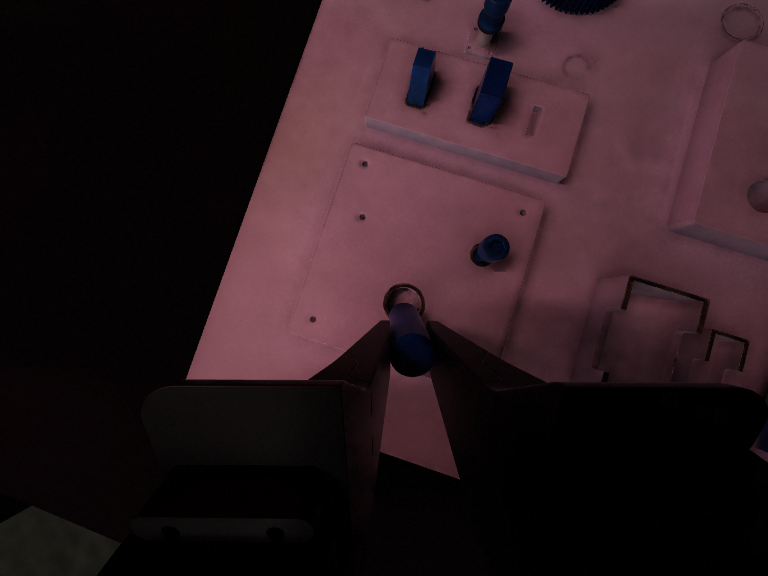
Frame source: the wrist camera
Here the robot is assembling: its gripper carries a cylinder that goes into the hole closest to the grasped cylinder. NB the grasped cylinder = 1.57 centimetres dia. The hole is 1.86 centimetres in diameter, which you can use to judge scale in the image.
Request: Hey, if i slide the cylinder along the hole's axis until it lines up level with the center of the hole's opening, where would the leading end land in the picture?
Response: [403, 316]

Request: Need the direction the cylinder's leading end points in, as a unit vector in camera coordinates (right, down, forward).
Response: [0.01, -0.16, 0.99]

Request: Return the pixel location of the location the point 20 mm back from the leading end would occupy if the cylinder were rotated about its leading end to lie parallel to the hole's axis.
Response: [406, 319]

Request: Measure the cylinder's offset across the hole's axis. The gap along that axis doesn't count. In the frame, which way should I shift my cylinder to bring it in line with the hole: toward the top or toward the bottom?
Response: top

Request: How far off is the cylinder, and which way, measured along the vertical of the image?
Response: 6.7 mm toward the bottom

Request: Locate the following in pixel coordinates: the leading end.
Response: [404, 317]

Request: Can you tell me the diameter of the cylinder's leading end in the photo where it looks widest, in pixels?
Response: 30

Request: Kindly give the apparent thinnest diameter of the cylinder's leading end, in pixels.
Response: 29

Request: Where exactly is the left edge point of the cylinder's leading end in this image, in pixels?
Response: [388, 317]

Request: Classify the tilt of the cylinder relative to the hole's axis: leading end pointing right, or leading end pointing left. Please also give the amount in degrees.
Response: 0°

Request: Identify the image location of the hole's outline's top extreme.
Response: [404, 286]

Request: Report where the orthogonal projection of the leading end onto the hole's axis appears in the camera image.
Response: [404, 304]

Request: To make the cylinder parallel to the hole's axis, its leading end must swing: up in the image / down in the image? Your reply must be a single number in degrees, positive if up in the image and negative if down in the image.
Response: -13

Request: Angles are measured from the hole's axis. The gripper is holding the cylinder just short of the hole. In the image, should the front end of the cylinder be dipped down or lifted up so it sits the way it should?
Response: down

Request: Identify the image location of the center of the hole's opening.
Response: [404, 304]

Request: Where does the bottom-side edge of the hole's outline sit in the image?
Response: [404, 321]

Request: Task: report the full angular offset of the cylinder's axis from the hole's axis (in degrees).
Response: 13
